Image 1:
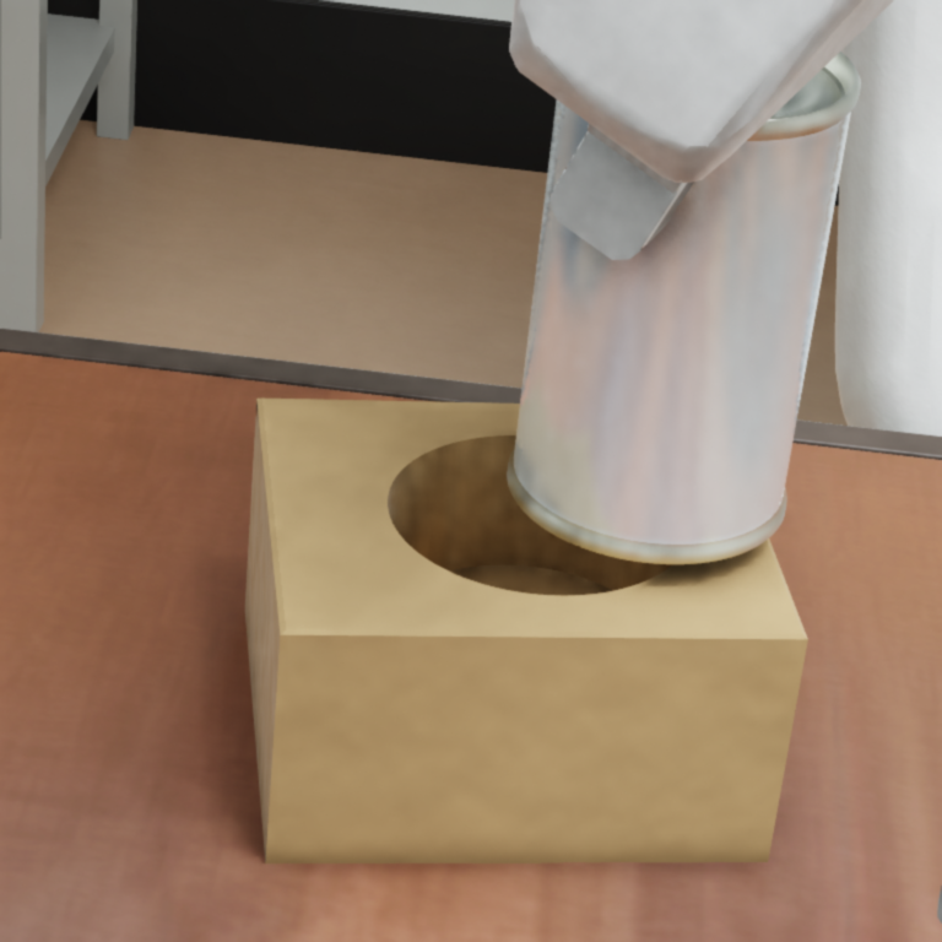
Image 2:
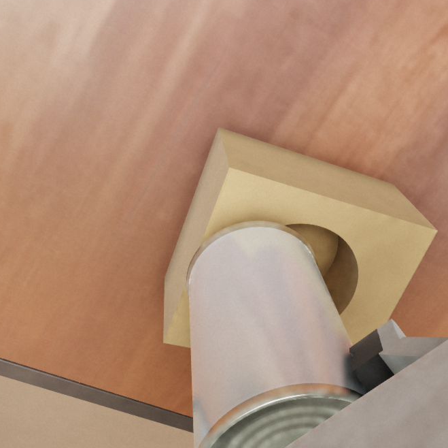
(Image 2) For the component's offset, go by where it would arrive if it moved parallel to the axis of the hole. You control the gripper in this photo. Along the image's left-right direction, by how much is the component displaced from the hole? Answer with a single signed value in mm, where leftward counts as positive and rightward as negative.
+15.0 mm
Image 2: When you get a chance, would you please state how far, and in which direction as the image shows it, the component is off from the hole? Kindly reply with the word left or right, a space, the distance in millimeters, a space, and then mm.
left 15.0 mm
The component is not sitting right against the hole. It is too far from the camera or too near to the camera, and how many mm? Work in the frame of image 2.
Too near to the camera, by 13.0 mm.
